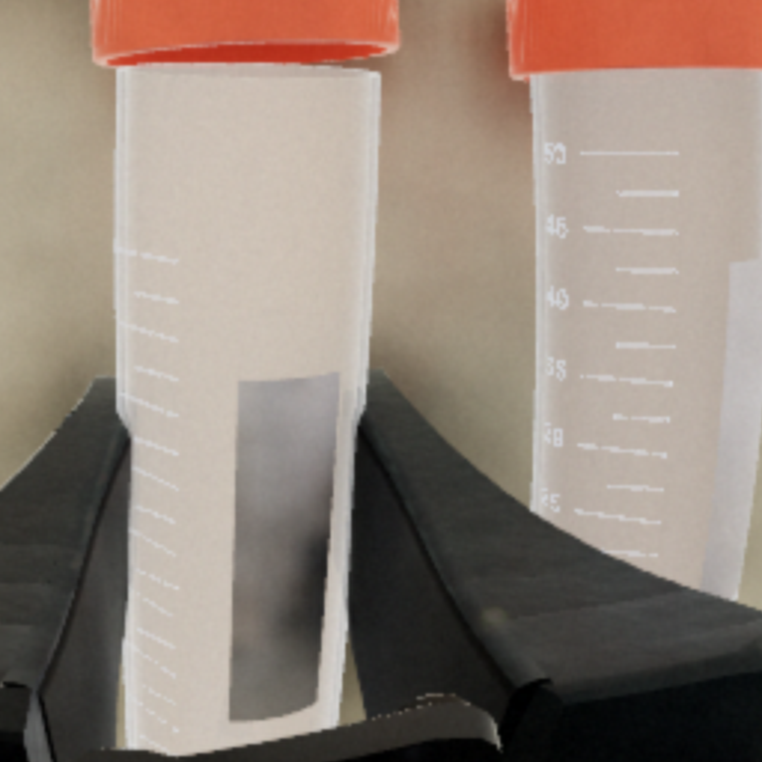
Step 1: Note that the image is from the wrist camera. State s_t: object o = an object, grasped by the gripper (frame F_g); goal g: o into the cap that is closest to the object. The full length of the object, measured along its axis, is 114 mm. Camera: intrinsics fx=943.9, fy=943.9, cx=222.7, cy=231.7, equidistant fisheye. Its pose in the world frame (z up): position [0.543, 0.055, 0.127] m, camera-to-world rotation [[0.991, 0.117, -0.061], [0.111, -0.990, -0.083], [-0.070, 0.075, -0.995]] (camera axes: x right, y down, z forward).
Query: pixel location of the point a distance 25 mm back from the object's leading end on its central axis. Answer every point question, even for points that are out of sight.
[243, 288]
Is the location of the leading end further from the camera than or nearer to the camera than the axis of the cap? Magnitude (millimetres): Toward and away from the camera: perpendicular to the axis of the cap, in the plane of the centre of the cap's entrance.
Unclear from this view: probably between 9 mm nearer and 9 mm further. A closer look or another angle would help.
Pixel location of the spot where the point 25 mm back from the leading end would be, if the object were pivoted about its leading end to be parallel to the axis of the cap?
[258, 289]
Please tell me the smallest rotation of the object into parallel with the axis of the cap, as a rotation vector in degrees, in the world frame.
[0, 0, 4]
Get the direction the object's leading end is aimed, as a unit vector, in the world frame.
[-0.09, 1.00, 0.04]
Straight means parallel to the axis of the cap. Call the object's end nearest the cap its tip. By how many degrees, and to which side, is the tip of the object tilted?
4° to the right
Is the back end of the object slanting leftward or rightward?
It slants leftward.
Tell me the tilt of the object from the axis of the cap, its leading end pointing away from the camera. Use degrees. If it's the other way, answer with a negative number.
-1
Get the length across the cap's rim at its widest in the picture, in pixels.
283
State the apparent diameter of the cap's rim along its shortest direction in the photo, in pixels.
23
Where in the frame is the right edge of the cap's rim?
[386, 51]
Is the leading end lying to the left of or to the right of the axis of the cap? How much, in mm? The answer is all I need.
0 mm
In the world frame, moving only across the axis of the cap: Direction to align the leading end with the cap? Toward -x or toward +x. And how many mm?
0 mm
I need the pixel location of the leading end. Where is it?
[248, 71]
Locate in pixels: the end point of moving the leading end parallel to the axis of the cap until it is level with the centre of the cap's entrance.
[247, 56]
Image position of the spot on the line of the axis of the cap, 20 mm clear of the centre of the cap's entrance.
[254, 230]
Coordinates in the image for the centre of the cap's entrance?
[246, 56]
